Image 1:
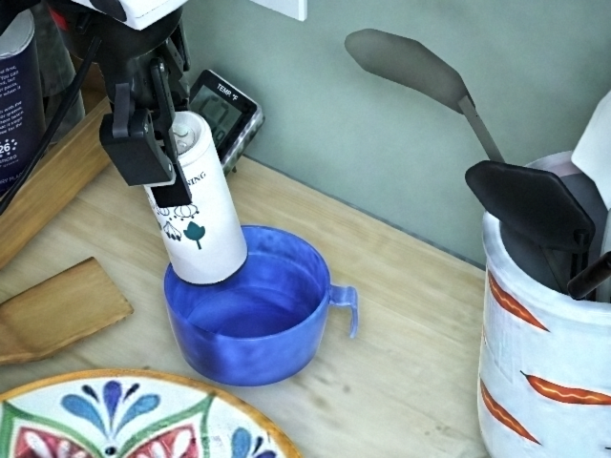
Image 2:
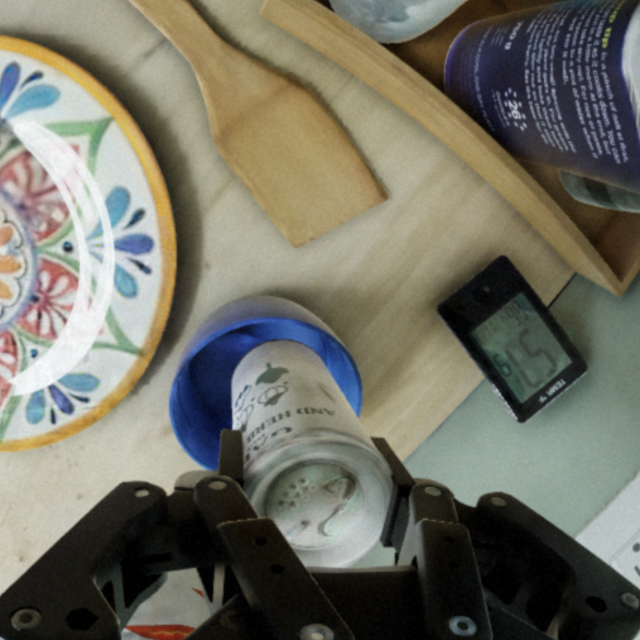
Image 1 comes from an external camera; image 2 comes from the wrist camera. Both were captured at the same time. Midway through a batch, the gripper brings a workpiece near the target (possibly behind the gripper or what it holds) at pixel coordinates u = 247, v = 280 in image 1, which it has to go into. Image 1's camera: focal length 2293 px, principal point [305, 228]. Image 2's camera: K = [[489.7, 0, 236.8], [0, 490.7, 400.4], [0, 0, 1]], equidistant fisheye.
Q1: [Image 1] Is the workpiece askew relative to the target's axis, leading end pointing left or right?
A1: Right
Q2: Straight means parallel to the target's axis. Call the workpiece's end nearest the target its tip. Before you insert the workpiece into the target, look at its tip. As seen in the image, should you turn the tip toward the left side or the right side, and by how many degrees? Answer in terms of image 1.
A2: The left side, 10.9 degrees
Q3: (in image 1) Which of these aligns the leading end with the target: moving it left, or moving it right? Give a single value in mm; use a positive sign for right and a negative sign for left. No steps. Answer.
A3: 23.1
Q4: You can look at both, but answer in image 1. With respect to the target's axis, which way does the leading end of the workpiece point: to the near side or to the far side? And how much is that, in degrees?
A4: Far side, 2.2°
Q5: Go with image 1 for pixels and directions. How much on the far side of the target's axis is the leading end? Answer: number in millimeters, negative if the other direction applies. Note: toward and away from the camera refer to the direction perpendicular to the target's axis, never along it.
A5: 5.6
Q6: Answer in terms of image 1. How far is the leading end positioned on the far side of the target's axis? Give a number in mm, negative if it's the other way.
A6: 5.6
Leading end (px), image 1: [210, 258]
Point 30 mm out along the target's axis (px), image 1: [246, 247]
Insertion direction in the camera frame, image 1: [0.01, 0.73, 0.68]
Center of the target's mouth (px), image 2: [267, 409]
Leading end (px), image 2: [281, 387]
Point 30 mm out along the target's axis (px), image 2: [274, 442]
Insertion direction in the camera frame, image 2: [-0.06, -0.53, 0.84]
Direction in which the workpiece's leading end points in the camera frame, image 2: [-0.01, -0.37, 0.93]
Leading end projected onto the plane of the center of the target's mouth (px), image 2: [277, 372]
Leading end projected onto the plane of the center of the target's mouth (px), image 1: [211, 276]
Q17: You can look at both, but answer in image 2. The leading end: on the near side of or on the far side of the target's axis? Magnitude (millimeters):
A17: Near side, 21.8 mm
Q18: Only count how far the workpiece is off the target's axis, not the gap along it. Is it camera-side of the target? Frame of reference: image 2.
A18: Yes.
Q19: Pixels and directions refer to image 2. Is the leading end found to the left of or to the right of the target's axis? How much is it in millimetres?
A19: Right, 9.5 mm
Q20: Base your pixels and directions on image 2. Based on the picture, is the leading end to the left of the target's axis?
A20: No
